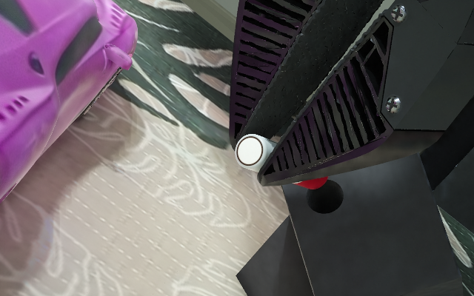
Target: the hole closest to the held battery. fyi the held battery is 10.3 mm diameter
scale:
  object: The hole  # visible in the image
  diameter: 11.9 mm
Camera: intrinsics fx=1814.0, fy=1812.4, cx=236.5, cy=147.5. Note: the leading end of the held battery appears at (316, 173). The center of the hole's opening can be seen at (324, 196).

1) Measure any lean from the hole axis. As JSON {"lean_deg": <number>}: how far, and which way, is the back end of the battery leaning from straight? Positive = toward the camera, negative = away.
{"lean_deg": 10}

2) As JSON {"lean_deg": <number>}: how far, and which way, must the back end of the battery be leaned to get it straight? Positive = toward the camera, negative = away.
{"lean_deg": -10}

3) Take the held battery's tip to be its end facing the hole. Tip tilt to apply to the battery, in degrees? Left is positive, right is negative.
+23°

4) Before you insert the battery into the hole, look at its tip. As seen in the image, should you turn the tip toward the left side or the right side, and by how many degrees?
The left side, 23 degrees

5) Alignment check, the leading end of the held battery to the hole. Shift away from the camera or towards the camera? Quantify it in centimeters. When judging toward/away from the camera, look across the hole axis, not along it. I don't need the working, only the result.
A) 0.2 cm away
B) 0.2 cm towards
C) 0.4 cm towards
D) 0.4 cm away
B

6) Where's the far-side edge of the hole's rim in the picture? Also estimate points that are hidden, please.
(320, 179)

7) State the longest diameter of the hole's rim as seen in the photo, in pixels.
38 px

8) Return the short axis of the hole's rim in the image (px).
34 px

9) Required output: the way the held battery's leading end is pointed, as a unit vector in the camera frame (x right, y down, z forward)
[0.47, 0.16, 0.87]

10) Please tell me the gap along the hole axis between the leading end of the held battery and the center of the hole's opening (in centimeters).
1.5 cm

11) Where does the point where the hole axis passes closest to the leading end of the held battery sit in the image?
(320, 177)

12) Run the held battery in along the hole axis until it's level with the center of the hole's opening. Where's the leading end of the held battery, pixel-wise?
(320, 193)

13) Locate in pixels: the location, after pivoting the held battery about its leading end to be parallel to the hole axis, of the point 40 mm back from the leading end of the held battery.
(302, 116)
